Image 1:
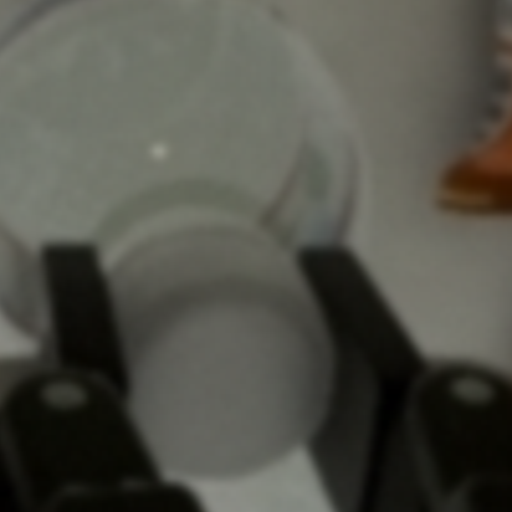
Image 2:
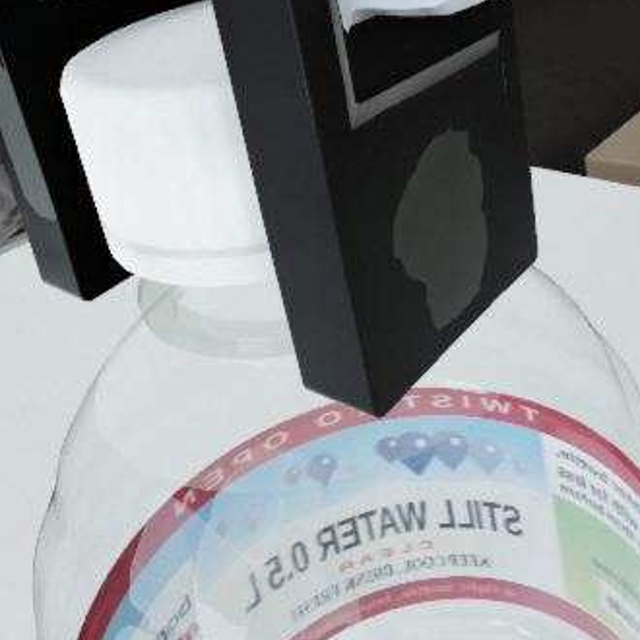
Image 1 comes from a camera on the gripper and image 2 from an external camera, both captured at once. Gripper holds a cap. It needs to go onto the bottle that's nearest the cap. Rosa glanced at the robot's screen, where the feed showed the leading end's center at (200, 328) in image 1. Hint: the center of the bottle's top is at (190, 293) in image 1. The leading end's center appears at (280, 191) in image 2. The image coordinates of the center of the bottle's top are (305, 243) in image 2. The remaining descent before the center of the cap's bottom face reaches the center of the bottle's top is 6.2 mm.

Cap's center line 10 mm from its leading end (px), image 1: (212, 366)
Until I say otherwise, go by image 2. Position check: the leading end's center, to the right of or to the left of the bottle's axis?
Left
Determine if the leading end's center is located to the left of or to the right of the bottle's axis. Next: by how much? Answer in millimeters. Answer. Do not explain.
Left, 1.1 mm
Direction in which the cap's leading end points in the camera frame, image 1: [0.00, -0.36, 0.93]
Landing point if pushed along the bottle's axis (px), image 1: (193, 307)
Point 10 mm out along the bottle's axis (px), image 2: (282, 141)
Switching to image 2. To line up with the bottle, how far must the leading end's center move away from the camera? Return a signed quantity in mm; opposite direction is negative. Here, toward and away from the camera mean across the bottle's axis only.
1.7
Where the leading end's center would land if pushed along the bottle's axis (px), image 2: (294, 255)
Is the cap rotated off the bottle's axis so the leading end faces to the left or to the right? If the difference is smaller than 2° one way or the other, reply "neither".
neither
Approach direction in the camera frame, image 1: [0.02, -0.34, 0.94]
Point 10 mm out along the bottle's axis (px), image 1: (201, 327)
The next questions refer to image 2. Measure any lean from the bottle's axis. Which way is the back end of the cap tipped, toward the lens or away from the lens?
Toward the lens
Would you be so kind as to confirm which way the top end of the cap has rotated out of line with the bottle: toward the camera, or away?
Toward
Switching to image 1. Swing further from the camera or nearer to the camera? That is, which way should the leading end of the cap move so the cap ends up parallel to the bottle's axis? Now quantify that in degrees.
Further, 2°
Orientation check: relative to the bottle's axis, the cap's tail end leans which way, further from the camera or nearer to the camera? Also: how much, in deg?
Further, 2°
